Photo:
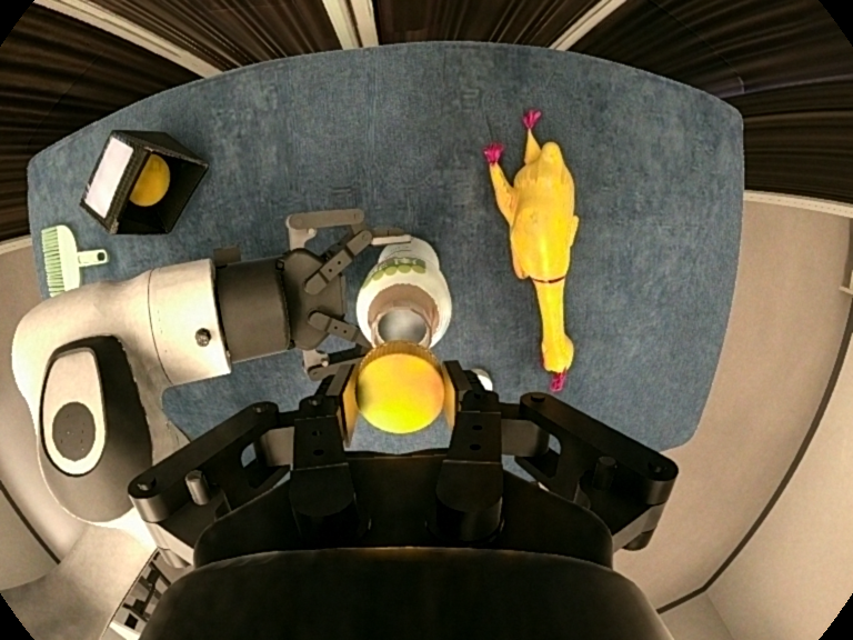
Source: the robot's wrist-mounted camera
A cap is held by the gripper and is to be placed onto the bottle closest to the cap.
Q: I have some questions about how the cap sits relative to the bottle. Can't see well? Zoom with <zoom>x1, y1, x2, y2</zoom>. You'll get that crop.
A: <zoom>310, 240, 490, 420</zoom>
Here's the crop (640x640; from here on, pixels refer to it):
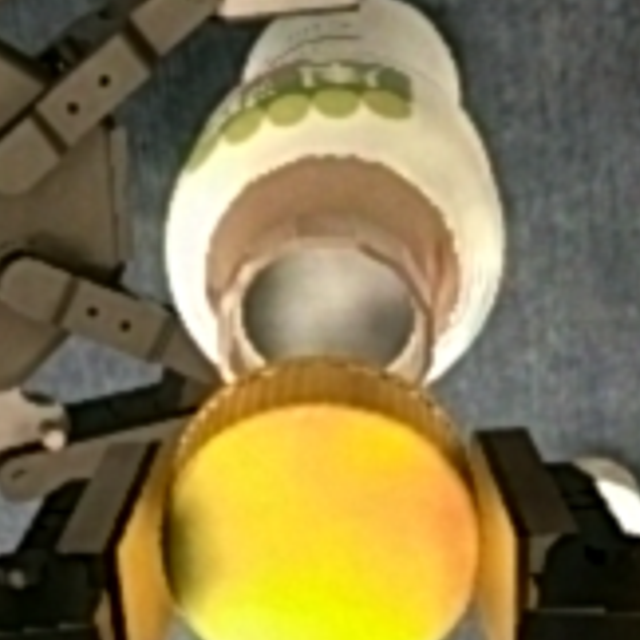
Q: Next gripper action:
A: Tilt the cap's rear end 3 degrees to the far side, pivoting on its leading end. Shift the cap 9 mm to the near side. Then push it straight on.
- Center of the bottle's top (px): [325, 342]
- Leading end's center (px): [321, 495]
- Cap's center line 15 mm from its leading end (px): [321, 549]
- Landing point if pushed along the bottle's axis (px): [325, 395]
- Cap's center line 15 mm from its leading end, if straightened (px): [320, 555]
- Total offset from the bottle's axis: 9 mm
